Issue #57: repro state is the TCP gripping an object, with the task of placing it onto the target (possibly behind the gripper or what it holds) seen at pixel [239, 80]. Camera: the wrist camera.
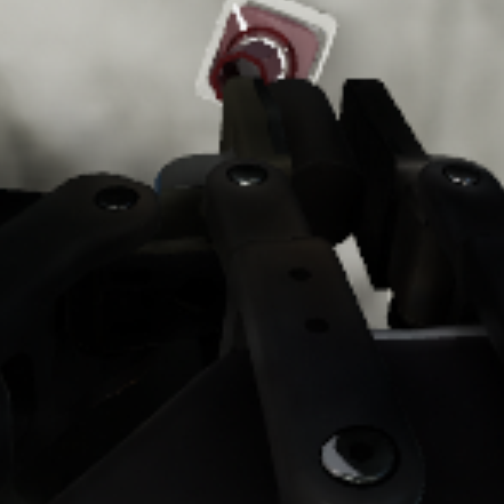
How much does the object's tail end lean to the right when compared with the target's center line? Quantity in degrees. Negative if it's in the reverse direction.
15
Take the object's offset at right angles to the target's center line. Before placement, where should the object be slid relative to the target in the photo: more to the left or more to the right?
It should be slid more to the left.
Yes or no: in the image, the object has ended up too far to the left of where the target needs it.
No
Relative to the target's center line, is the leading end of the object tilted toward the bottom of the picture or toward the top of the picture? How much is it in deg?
15 deg up
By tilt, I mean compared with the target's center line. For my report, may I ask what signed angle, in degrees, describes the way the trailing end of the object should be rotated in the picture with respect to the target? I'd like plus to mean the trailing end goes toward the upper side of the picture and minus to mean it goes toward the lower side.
+15°
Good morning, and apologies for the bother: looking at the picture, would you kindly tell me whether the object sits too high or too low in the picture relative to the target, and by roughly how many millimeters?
Too low, by 4.6 mm
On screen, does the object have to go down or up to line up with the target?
Up
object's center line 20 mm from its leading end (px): [305, 165]
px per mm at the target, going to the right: 4.7
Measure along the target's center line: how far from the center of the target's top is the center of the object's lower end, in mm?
Unclear from nearly end-on: about 9 to 30 mm. A look from the side would help.
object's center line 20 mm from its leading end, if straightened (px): [277, 136]
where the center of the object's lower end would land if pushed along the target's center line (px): [296, 105]
